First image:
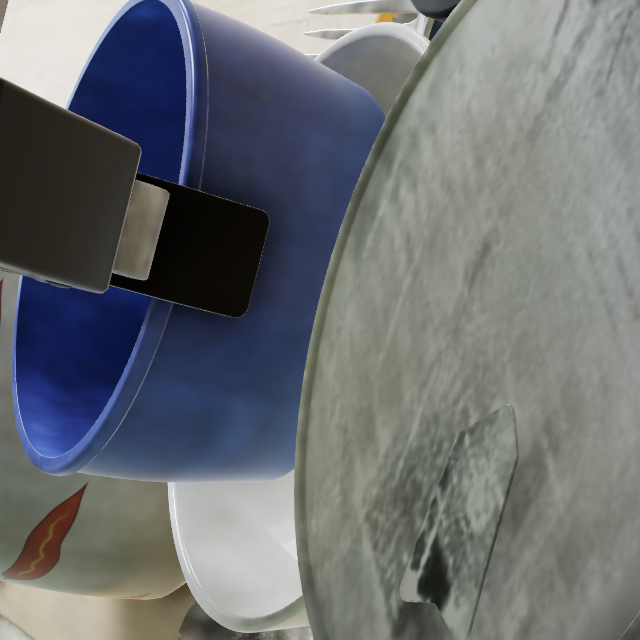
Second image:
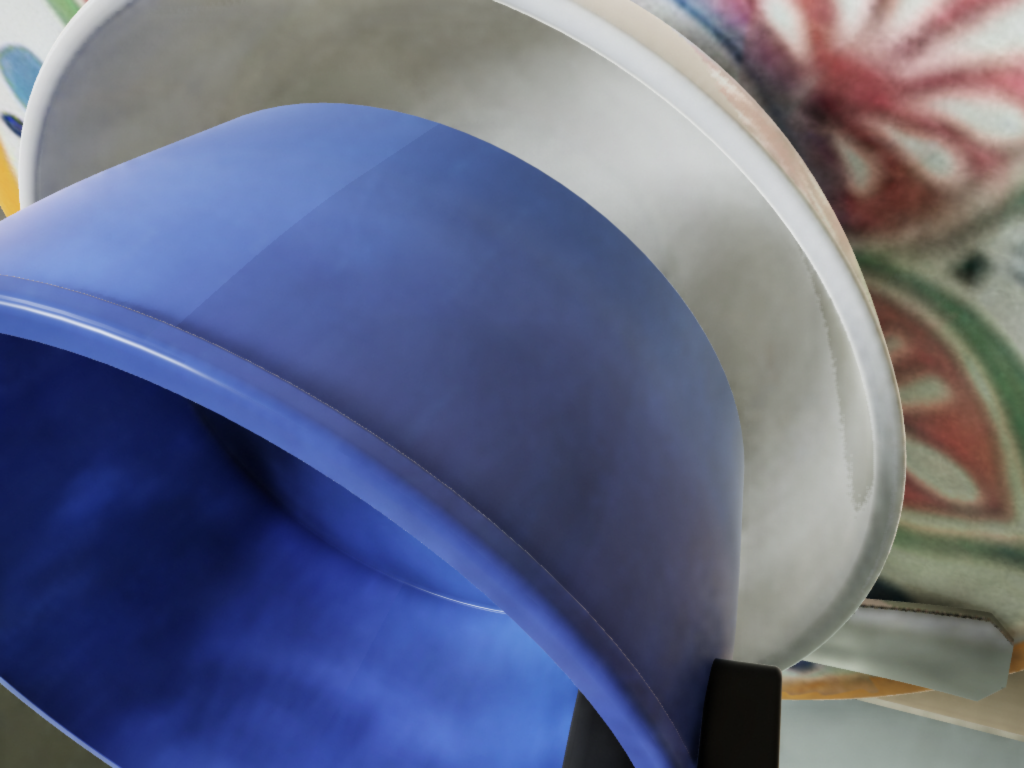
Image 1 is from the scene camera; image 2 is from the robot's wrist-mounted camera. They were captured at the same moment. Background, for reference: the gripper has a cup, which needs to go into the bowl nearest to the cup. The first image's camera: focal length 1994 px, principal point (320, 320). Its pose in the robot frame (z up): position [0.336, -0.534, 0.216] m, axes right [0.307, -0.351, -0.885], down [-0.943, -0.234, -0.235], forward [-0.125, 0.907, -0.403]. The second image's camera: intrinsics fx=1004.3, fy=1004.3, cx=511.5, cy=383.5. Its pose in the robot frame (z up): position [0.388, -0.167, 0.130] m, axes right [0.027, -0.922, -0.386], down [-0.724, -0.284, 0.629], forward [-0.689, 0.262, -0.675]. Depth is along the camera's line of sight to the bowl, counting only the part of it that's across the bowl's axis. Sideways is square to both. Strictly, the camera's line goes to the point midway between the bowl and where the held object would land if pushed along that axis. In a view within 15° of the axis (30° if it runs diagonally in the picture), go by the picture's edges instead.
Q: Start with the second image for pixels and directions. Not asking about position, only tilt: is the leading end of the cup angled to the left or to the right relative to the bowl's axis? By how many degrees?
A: Left, 1°

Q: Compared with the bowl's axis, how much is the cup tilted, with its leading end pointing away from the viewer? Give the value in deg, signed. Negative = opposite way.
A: -1

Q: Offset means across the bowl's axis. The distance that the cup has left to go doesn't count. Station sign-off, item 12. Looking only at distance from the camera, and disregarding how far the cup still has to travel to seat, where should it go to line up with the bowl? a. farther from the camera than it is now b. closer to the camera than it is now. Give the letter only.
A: a

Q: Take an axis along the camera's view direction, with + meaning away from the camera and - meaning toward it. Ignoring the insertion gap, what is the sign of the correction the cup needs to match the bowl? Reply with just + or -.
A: +
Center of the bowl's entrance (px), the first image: (300, 320)
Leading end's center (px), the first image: (300, 281)
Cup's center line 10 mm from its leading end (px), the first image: (261, 271)
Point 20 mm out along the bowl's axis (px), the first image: (222, 300)
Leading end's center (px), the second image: (424, 399)
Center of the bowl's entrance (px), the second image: (414, 414)
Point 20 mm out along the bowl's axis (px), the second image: (351, 505)
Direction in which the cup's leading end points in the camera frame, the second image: [0.38, -0.64, 0.66]
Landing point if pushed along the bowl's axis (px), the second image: (439, 378)
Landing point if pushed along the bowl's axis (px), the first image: (319, 286)

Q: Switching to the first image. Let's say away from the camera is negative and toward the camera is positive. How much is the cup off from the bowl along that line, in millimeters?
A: +5.6 mm

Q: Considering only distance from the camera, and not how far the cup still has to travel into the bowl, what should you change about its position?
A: Move it farther from the camera
